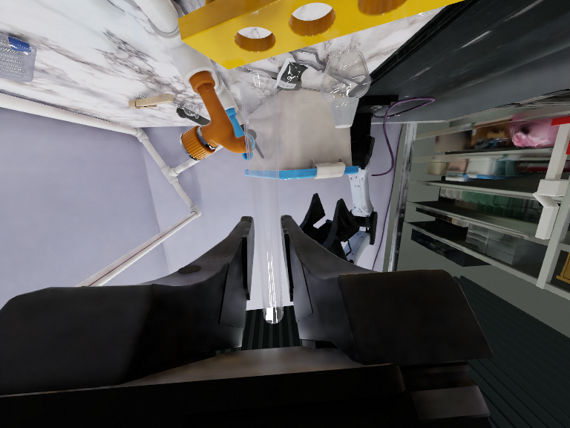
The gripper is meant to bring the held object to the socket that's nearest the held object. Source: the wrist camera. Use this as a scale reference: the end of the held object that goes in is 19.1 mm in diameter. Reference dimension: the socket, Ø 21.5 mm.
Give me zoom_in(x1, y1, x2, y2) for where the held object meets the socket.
zoom_in(130, 0, 380, 250)
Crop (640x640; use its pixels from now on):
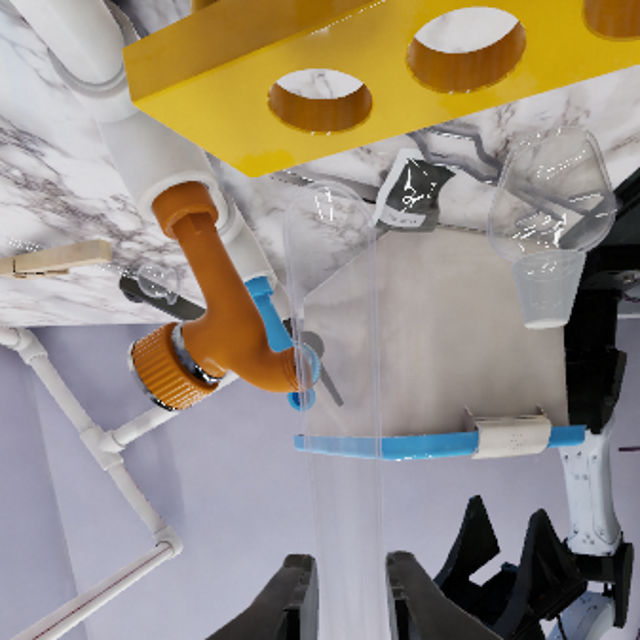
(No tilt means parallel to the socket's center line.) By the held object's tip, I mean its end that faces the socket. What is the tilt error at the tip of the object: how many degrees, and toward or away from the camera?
14.7° toward the camera
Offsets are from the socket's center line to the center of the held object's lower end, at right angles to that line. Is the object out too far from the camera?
No
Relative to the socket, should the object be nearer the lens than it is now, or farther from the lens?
Farther
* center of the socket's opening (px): [321, 105]
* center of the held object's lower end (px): [325, 180]
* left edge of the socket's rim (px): [268, 104]
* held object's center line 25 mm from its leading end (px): [334, 316]
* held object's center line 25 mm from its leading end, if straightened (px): [334, 314]
